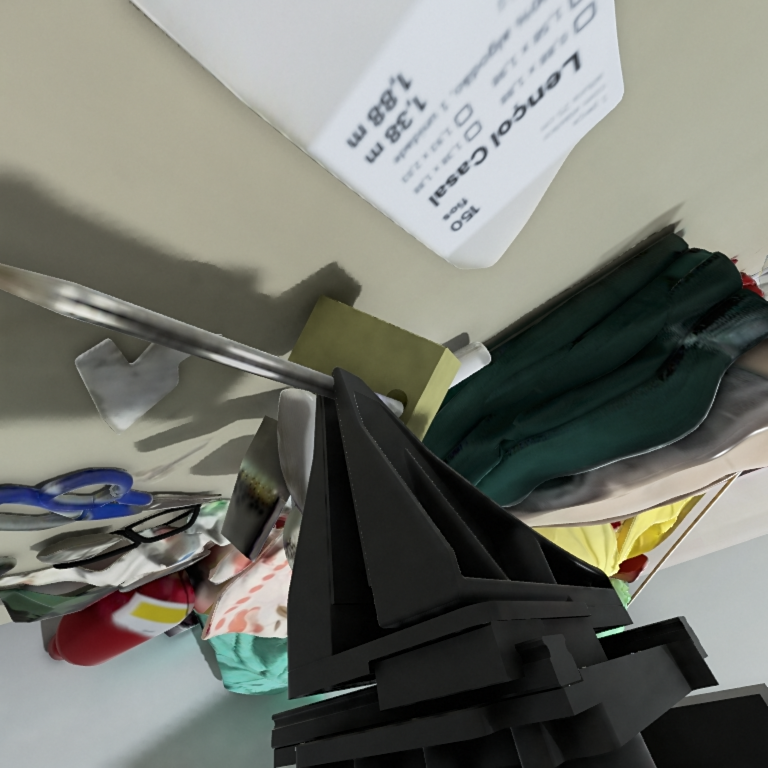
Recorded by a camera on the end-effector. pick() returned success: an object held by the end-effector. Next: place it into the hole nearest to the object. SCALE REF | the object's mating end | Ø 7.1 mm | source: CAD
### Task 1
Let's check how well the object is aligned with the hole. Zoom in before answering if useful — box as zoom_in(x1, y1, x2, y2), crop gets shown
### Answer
zoom_in(350, 360, 450, 460)
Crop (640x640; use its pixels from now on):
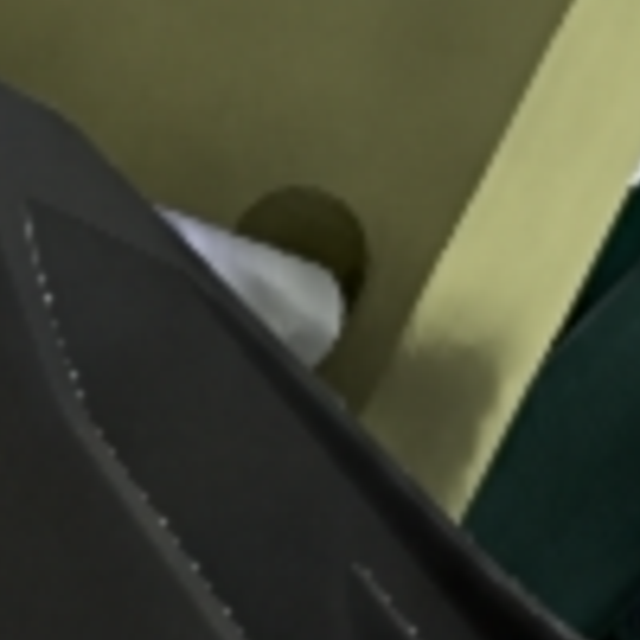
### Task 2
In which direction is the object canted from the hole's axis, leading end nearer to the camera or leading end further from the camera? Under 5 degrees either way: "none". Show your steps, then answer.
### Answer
If it were straight, the object would be seen about 23° from end-on
It's seen about 43° from end-on
Its rear end leans 43 - 23 = 20° further from the camera, so its leading end points nearer to the camera
So: Nearer
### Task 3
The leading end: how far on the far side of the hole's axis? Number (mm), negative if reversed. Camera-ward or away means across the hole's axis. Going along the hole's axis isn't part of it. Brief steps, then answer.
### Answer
Leading end at (299, 317), hole at (294, 263)
Gap along the axis ≈ 2.7 mm
Pushed straight in, it lands at (314, 323)
Its miss has a component of 39.5 px nearer to the camera
Scale that way ≈ 14.06 px/mm
Offset = 39.5 / 14.06 = 2.8 mm
So: -2.8
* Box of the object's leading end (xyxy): [257, 264, 341, 372]
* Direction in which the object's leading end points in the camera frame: [0.67, 0.26, 0.70]
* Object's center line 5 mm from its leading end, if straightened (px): (268, 307)
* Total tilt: 19 degrees
